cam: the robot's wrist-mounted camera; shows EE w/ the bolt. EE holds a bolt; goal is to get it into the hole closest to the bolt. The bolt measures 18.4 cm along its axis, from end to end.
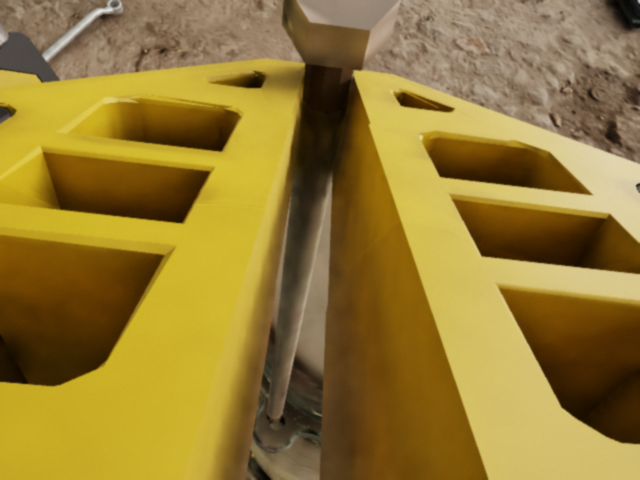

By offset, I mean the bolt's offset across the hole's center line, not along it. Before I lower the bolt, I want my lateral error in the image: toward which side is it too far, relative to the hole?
The left.

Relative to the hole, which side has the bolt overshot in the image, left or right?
Left

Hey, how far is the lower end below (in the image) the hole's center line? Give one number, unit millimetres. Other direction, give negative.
1.7

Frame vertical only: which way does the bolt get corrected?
Toward the top

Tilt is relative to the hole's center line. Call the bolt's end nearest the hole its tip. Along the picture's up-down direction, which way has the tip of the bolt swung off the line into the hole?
Upward
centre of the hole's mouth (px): (277, 422)
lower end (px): (274, 416)
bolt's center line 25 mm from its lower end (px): (276, 399)
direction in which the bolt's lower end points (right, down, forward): [-0.10, 0.47, 0.88]
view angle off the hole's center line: 14°
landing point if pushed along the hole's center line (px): (272, 426)
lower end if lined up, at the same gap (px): (278, 411)
